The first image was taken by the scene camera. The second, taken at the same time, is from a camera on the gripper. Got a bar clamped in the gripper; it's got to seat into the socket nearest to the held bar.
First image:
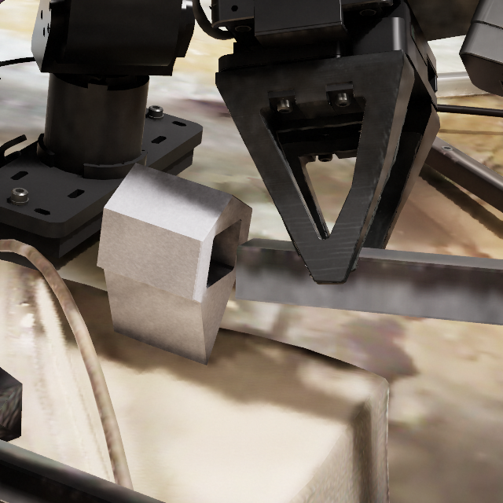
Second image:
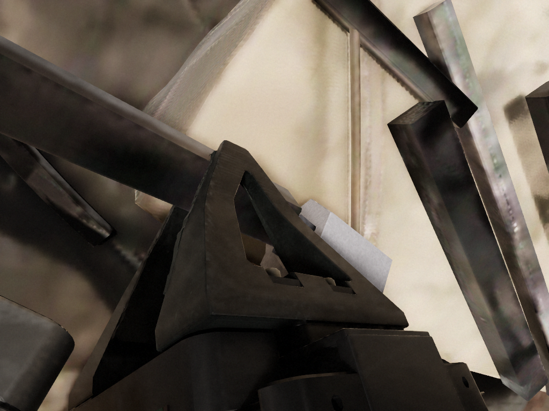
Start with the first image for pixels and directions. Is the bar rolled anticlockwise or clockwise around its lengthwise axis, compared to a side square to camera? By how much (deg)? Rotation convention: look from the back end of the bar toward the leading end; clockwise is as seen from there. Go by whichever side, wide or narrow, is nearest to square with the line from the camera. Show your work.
Across its leading end, its midline runs from [244, 294] to [245, 242]
Square to the camera, that would run from [242, 294] to [247, 241]
So it's rolled about 12° anticlockwise
So: 12° anticlockwise
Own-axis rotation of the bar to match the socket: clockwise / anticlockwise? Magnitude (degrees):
10° anticlockwise
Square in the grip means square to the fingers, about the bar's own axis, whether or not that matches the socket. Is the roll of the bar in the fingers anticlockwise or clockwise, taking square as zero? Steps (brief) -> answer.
Across its leading end, its midline runs from [244, 294] to [245, 242]
Square in the fingers, that would run from [241, 294] to [249, 242]
So it's rolled about 23° anticlockwise
So: anticlockwise
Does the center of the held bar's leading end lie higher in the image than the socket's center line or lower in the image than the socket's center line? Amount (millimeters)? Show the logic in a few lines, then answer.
Leading end at [245, 268], socket at [224, 253]
Gap along the axis ≈ 11.5 mm
Pushed straight in, it lands at [217, 258]
Its miss has a component of 7.0 px toward the bottom of the picture
Scale that way ≈ 2.69 px/mm
Offset = 7.0 / 2.69 = 2.6 mm
So: 2.6 mm lower
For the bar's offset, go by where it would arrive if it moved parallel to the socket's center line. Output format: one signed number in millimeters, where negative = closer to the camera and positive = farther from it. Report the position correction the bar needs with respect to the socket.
4.5
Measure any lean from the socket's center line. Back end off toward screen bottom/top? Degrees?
Toward screen top, 13°
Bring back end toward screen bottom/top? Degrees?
Toward screen bottom, 13°
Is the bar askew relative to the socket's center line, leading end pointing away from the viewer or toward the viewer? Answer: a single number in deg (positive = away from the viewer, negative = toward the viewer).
-3
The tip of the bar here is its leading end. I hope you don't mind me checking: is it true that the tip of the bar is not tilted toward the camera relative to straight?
No
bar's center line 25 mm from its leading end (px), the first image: [310, 274]
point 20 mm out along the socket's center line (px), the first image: [271, 269]
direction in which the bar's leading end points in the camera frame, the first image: [-0.95, -0.08, 0.30]
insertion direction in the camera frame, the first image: [-0.89, -0.30, 0.35]
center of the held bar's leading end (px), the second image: [280, 217]
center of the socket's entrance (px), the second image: [292, 240]
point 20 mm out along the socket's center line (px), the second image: [259, 216]
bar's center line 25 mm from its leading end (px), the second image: [234, 195]
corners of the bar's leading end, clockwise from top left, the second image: [286, 188], [302, 209], [274, 247], [261, 223]
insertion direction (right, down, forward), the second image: [0.75, 0.55, 0.36]
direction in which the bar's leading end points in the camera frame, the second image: [0.77, 0.38, 0.52]
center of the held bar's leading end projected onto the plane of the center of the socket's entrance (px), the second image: [299, 230]
